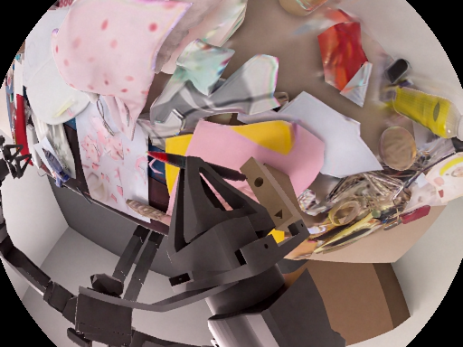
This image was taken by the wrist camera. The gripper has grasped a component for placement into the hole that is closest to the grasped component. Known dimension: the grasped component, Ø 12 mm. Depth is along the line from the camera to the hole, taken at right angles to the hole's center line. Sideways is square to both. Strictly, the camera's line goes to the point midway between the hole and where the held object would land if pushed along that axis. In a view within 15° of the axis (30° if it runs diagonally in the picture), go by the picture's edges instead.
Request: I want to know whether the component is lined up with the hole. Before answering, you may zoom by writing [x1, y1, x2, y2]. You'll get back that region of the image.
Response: [200, 120, 300, 220]
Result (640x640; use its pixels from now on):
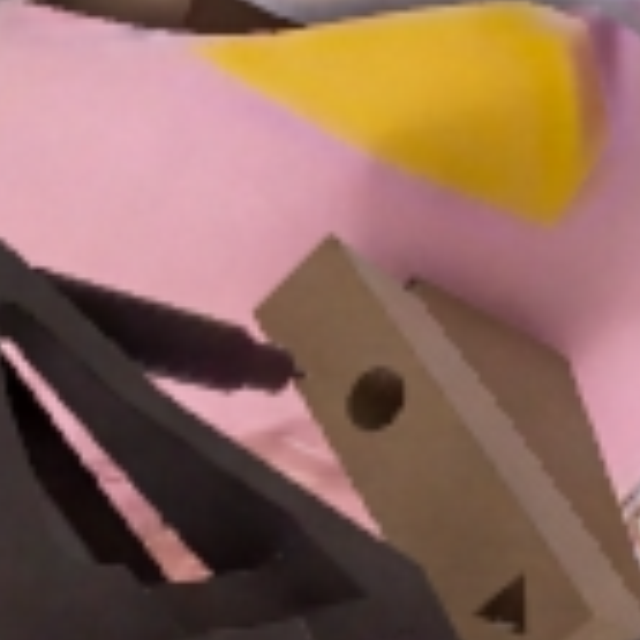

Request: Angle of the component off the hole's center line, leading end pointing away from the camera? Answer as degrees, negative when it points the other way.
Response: -3

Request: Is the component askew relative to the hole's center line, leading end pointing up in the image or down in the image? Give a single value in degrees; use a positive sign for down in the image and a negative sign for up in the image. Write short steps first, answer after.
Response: Leading end at [304, 377]
30 mm back along its center line: [177, 344]
If it were straight, that would be at [196, 318]
The difference has a component of 32.4 px down in the image
At about 6.15 px/mm, that's 32.4 / 6.15 = 5.3 mm
Its back end leans asin(5.3 / 30) = 10° that way, so its leading end points up in the image
Answer: -10

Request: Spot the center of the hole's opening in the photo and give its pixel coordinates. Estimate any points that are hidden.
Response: [375, 399]

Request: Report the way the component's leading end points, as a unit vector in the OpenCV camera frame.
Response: [0.76, 0.20, 0.62]

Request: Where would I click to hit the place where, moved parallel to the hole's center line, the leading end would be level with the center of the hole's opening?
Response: [370, 414]

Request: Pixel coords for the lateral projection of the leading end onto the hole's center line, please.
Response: [310, 361]
